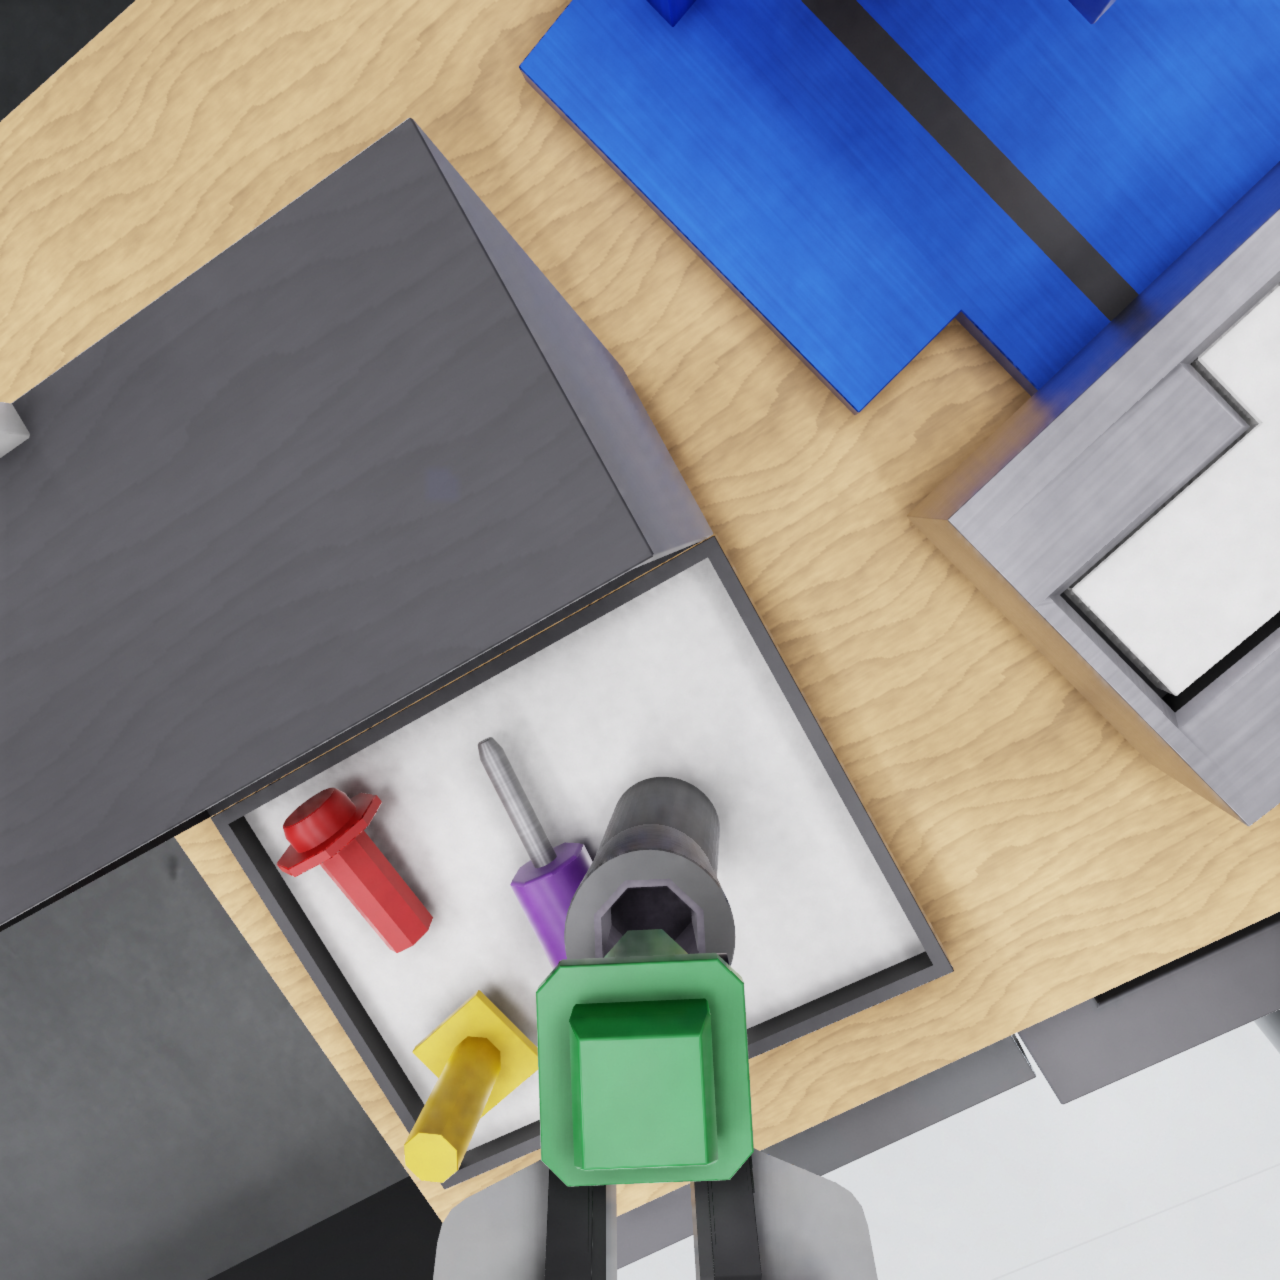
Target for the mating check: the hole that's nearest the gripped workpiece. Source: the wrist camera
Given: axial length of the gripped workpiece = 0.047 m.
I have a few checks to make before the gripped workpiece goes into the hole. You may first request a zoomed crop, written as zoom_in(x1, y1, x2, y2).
zoom_in(410, 860, 700, 1150)
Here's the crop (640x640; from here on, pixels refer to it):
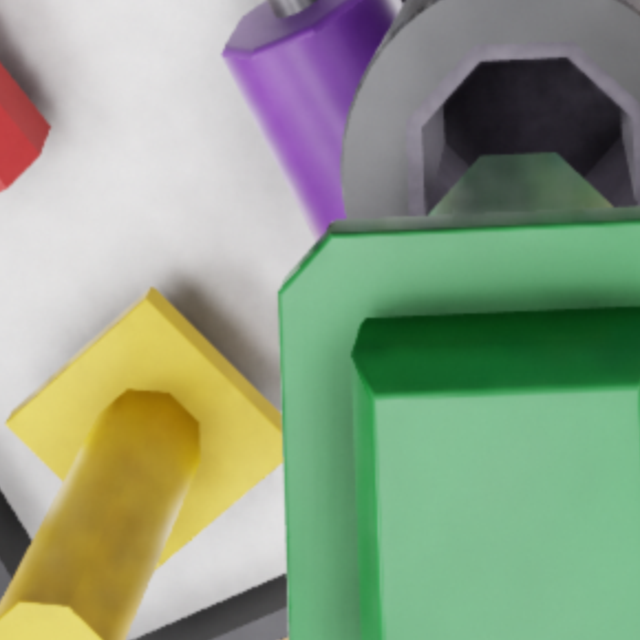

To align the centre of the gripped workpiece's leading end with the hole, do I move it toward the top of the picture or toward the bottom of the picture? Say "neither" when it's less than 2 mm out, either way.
up

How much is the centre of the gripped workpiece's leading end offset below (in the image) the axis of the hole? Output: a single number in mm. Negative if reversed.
+3

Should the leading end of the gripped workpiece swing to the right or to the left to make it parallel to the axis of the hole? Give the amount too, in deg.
0 deg

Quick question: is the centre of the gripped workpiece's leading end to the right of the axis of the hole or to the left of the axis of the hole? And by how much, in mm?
0 mm

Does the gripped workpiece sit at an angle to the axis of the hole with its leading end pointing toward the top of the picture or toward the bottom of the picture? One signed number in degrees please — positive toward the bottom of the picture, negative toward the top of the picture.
-1

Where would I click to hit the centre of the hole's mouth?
(528, 167)

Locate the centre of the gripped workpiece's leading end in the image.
(522, 247)

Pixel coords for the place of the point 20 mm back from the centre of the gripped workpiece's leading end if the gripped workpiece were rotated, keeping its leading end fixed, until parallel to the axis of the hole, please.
(518, 334)

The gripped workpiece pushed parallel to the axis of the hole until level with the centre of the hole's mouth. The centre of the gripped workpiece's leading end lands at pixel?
(524, 211)
